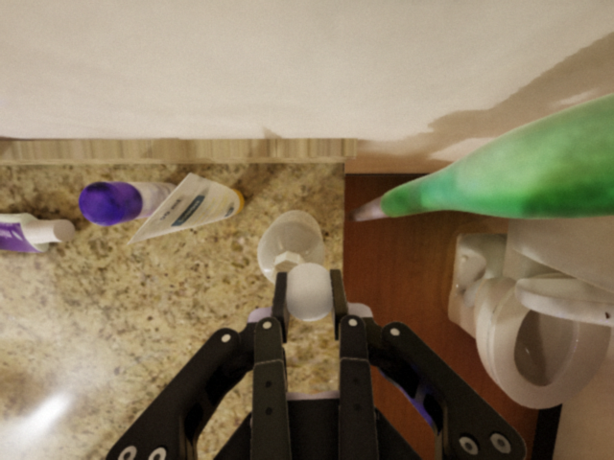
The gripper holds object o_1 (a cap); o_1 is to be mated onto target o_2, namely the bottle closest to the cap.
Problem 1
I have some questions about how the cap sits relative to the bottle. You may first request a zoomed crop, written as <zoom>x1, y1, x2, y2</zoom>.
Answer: <zoom>230, 170, 380, 320</zoom>
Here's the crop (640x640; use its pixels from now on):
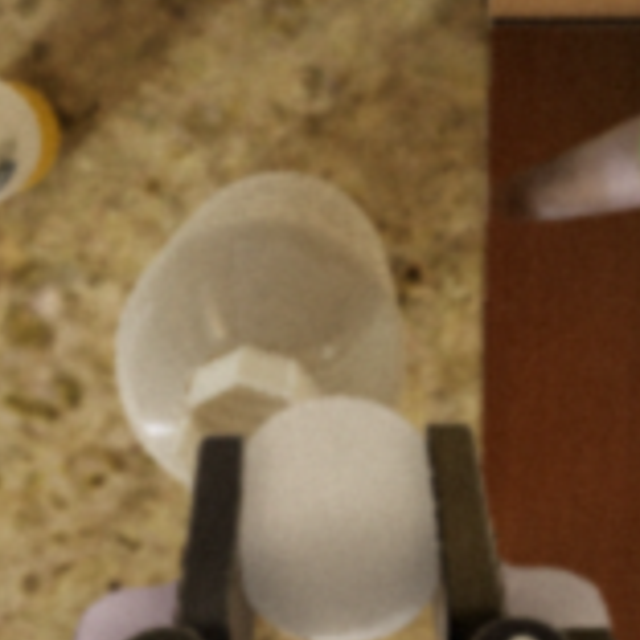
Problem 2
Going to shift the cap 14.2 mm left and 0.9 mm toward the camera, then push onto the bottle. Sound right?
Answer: Not yet. Swing the cap's rear end 17° toward the camera, pivoting on its leading end. Then make that move, and push it straight on.
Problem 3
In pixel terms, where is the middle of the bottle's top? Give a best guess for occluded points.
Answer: [244, 448]
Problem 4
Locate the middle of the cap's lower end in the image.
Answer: [337, 475]
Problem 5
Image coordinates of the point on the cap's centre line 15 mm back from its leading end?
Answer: [338, 543]
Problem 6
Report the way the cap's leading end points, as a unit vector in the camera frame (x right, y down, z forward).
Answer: [-0.01, -0.45, 0.89]
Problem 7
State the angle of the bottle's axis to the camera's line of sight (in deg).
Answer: 20
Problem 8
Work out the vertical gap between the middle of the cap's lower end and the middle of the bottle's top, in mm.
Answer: 6.4
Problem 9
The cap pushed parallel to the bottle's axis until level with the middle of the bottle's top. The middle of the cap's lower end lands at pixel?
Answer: [336, 460]
